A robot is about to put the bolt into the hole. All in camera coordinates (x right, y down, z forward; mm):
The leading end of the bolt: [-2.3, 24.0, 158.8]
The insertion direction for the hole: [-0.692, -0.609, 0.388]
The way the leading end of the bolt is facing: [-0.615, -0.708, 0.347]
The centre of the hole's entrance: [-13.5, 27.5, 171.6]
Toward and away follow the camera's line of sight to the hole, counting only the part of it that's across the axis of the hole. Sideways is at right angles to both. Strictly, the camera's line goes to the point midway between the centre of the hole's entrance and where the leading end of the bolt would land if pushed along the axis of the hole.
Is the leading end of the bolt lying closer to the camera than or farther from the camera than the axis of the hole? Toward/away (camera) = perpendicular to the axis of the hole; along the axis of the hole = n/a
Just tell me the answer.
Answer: closer
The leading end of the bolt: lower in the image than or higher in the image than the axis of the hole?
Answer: higher
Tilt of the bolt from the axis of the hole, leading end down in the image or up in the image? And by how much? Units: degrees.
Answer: up, 7°
